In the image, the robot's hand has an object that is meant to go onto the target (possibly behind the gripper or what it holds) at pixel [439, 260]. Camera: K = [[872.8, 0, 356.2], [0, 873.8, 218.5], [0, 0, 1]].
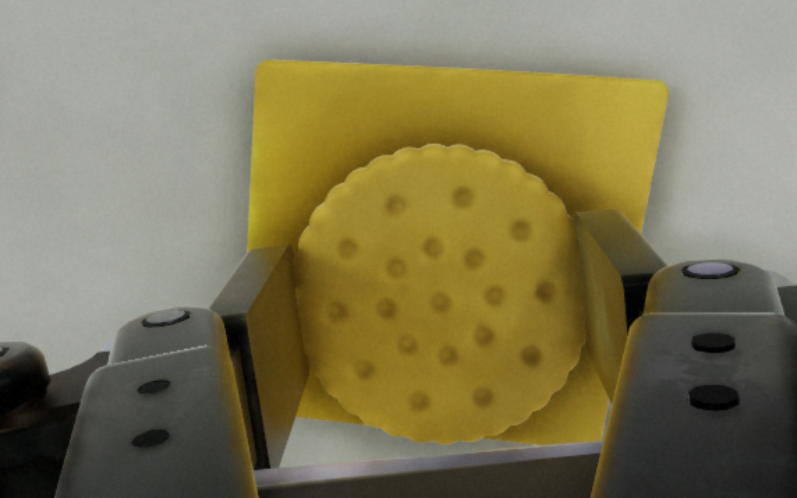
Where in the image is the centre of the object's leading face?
(439, 294)
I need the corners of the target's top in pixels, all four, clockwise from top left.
(253, 48), (672, 82), (608, 453), (238, 414)
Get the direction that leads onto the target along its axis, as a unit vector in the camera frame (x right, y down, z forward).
[0.08, -0.27, 0.96]
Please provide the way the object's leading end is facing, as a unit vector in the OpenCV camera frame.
[0.08, -0.21, 0.97]
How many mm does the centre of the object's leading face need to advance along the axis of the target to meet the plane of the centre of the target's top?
8.1 mm
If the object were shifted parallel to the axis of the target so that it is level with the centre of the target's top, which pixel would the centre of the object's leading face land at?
(439, 277)
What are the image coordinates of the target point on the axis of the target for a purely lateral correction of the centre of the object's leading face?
(440, 276)
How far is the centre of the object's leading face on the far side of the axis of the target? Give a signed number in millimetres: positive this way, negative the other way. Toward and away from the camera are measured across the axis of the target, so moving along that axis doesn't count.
3.0
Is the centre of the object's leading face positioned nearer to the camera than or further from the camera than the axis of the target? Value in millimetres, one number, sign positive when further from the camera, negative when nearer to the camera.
3.0
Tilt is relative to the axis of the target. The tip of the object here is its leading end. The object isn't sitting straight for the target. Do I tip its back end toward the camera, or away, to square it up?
Away
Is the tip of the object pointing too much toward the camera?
No
